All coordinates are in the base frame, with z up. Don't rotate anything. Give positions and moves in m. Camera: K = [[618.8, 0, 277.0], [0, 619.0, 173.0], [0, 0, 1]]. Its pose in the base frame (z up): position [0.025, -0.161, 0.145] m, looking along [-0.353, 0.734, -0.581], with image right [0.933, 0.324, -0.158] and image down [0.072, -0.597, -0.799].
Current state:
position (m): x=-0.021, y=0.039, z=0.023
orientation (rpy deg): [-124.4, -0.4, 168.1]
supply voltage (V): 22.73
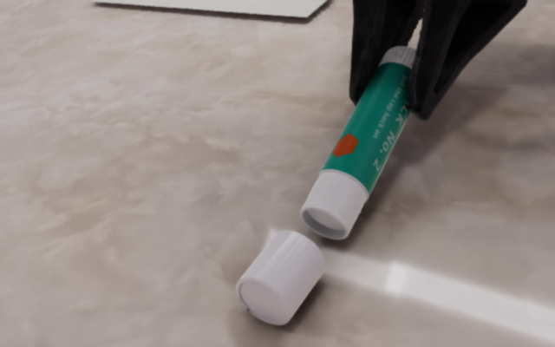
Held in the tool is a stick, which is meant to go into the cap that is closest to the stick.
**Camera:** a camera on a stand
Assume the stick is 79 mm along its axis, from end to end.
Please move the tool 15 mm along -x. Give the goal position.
x=-0.036, y=0.039, z=0.023
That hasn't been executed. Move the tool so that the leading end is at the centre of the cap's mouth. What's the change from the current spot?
x=-0.004, y=-0.015, z=0.000
